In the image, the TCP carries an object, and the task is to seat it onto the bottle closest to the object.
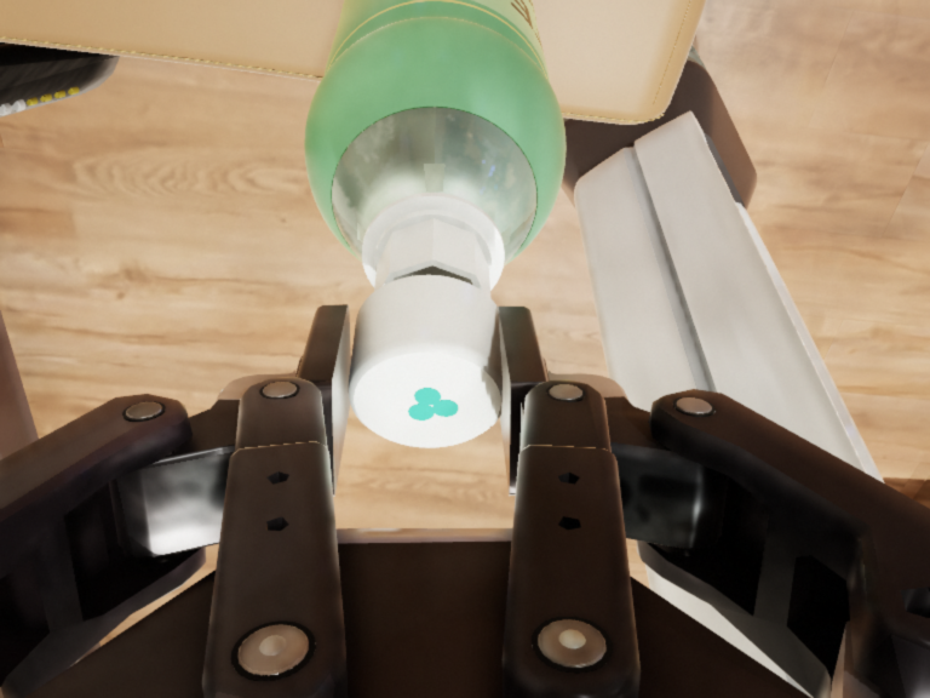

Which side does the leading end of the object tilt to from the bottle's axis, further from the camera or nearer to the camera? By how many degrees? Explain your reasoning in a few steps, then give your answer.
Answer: If it were straight, the object would be seen about 39° from end-on
It's seen about 45° from end-on
Its rear end leans 45 - 39 = 6° further from the camera, so its leading end points nearer to the camera
Answer: 6° nearer
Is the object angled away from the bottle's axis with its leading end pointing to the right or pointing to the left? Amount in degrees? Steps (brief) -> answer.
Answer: Leading end at (430, 330)
10 mm back along its center line: (428, 367)
If it were straight, that would be at (428, 363)
The difference has a component of 0.4 px to the right
At about 5.18 px/mm, that's 0.4 / 5.18 = 0.1 mm
Its rear end leans asin(0.1 / 10) = 1° that way, so its leading end points to the left
Answer: 1° left
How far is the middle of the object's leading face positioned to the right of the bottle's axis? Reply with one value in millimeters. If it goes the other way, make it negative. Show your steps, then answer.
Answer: Leading end at (430, 330), bottle at (432, 309)
Gap along the axis ≈ 7.2 mm
Pushed straight on, it lands at (431, 309)
Its miss has a component of 1.4 px to the left
Scale that way ≈ 4.81 px/mm
Offset = 1.4 / 4.81 = 0.3 mm
Answer: -0.3
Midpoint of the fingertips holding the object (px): (428, 350)
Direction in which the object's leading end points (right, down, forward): [0.00, -0.72, 0.69]
